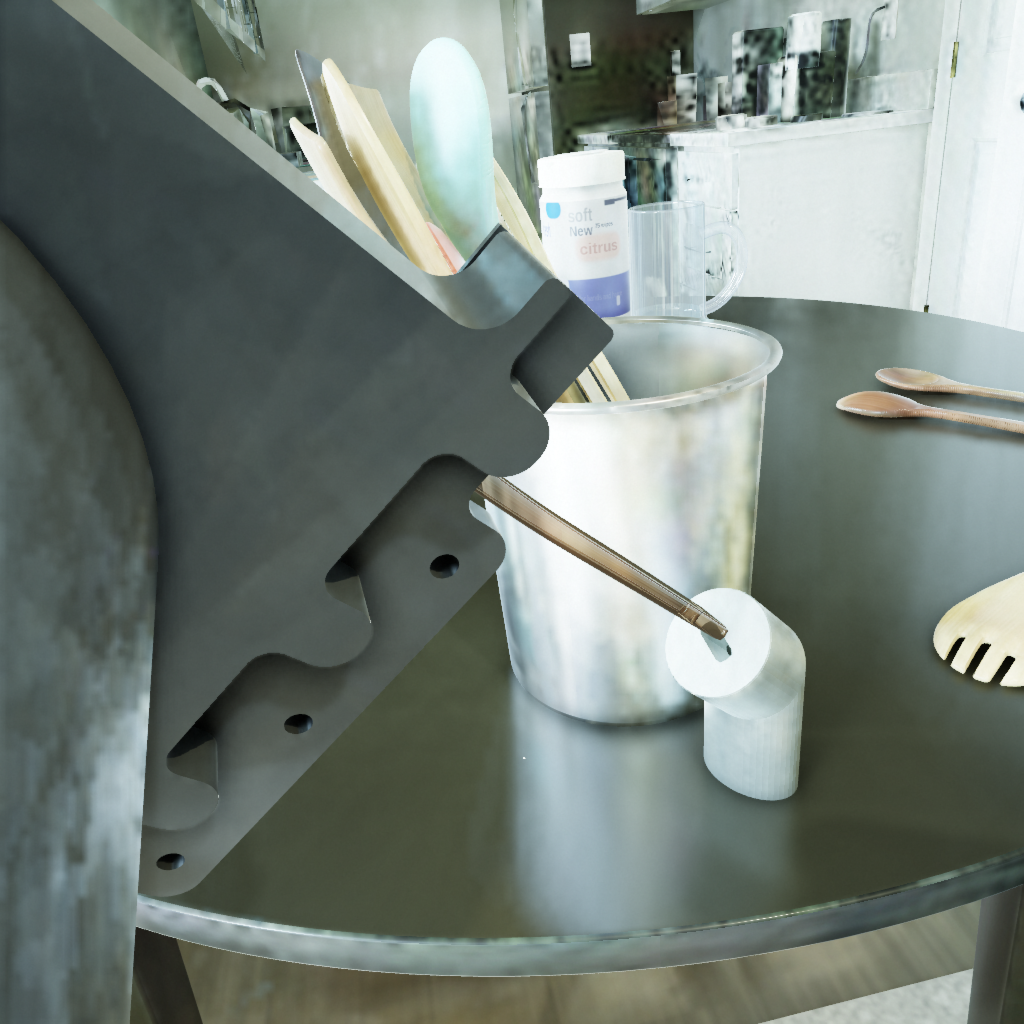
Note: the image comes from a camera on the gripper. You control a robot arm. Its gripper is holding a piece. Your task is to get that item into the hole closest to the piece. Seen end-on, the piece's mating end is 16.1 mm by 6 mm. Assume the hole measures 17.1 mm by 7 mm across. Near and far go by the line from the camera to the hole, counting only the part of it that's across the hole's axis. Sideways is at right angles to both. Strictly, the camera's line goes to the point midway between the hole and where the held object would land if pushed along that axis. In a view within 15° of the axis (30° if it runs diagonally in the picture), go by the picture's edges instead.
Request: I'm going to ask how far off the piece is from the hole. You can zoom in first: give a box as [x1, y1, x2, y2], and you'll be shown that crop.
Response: [600, 560, 750, 710]
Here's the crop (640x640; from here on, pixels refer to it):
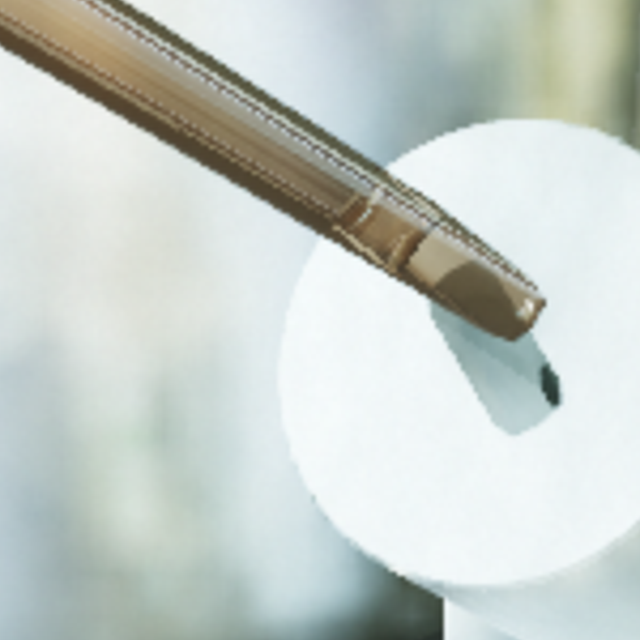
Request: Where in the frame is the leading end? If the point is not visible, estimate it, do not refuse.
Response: x=472, y=274
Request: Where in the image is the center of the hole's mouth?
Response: x=493, y=346
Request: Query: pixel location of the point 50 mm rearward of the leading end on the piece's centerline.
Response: x=234, y=125
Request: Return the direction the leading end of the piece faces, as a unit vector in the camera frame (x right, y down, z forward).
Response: [0.55, 0.33, 0.77]
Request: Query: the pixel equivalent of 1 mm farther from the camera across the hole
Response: 10.3
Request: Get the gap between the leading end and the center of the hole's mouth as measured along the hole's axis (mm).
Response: 2 mm
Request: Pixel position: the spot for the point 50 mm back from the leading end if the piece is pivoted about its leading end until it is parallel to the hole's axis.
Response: x=185, y=73
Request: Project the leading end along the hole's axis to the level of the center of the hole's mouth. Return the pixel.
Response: x=485, y=283
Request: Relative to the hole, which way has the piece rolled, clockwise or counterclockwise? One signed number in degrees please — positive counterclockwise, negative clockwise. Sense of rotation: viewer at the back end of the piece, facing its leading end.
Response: 17.2
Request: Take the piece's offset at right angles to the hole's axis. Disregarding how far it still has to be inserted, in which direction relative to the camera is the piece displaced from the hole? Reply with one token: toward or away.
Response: away
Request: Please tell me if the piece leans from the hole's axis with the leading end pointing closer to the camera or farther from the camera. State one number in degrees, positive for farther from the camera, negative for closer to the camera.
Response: 7.2
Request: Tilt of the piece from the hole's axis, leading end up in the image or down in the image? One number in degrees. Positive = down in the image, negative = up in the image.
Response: -1.4
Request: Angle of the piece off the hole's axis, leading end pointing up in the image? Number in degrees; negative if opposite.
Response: 1.4
